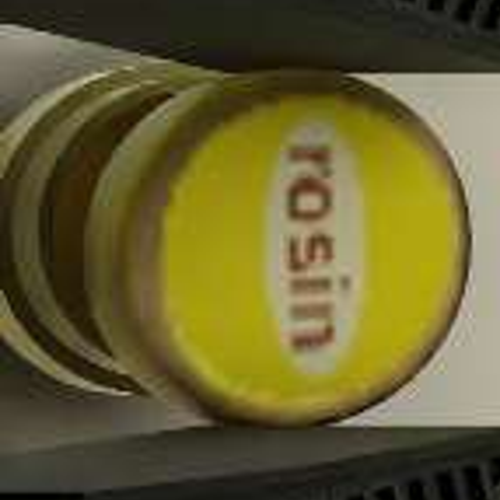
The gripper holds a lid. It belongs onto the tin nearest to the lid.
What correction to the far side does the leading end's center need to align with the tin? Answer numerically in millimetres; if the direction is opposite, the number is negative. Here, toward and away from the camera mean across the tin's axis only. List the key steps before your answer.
Leading end at (266, 248), tin at (201, 226)
Gap along the axis ≈ 13.0 mm
Pushed straight on, it lands at (204, 251)
Its miss has a component of 2.0 px to the far side
Scale that way ≈ 11.63 px/mm
Offset = 2.0 / 11.63 = 0.2 mm
=> -0.2

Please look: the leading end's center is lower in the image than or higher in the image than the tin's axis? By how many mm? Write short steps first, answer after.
Leading end at (266, 248), tin at (201, 226)
Gap along the axis ≈ 13.0 mm
Pushed straight on, it lands at (204, 251)
Its miss has a component of 24.9 px toward the bottom of the picture
Scale that way ≈ 11.3 px/mm
Offset = 24.9 / 11.3 = 2.2 mm
=> Lower, 2.2 mm
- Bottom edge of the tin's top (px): (206, 379)
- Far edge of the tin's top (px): (351, 218)
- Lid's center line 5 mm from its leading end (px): (295, 247)
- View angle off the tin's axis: 22 degrees
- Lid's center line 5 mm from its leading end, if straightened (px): (292, 246)
